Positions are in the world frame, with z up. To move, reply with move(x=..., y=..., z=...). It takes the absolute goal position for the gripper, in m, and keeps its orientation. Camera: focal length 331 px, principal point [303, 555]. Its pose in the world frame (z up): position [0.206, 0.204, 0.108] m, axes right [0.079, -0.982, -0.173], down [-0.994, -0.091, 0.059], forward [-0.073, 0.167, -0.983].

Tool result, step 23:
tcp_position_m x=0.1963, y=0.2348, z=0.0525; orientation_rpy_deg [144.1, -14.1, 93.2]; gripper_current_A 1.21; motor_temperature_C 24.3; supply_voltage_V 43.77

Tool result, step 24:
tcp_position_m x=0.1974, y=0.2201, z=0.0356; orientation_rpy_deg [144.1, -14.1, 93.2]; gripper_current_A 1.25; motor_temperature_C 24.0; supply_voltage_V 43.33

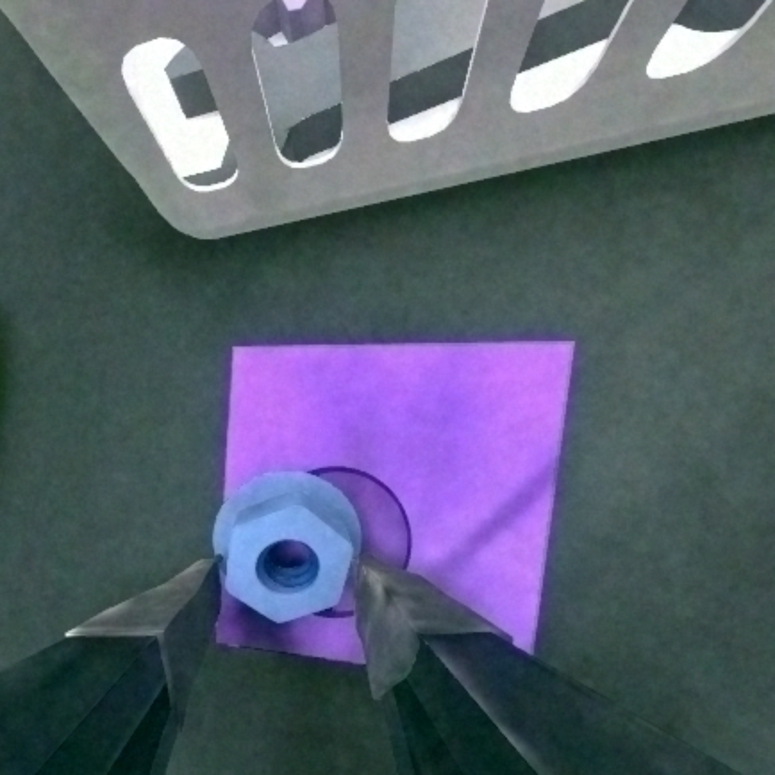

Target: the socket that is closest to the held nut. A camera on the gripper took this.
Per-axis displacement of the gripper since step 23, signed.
x=0.0011, y=-0.0147, z=-0.0169
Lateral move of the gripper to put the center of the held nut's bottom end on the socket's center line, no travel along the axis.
move(x=0.1980, y=0.2105, z=0.0356)
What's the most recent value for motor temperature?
24.0 C
